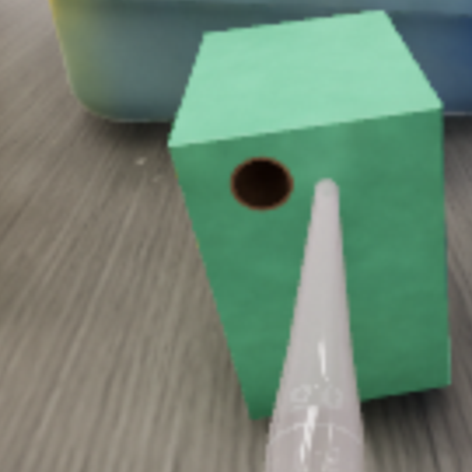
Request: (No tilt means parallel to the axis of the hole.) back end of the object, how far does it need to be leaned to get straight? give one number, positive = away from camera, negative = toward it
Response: +3.7°
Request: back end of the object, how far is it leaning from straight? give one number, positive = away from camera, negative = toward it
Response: -3.7°
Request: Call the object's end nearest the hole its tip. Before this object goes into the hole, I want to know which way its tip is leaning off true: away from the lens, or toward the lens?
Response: Away from the lens
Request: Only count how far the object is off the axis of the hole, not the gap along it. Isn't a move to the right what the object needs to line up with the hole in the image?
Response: No
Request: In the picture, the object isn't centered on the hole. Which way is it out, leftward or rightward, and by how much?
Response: Rightward, 8.8 mm
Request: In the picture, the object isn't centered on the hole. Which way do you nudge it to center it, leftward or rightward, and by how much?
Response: Leftward, 8.8 mm
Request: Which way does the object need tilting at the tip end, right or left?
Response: Left
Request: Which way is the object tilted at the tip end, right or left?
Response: Right
